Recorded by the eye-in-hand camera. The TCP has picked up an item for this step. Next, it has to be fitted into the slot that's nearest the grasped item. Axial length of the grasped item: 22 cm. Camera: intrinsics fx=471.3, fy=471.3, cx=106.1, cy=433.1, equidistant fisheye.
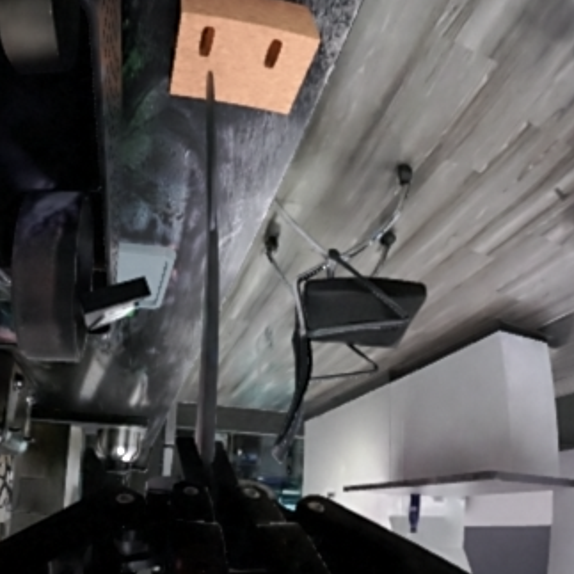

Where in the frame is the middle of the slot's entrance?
(206, 41)

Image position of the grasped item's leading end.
(208, 74)

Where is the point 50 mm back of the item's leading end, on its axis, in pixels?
(211, 140)

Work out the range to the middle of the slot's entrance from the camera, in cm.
28.2 cm

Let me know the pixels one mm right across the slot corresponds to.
1.9

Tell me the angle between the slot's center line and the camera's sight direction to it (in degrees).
34 degrees

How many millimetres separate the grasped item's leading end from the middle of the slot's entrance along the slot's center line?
29.1 mm

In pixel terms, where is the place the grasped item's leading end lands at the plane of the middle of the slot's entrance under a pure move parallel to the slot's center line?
(206, 44)

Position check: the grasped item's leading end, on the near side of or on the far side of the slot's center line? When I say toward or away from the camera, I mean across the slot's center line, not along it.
Far side

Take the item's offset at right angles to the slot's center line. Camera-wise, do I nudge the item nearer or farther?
nearer

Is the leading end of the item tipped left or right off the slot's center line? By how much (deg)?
0 degrees
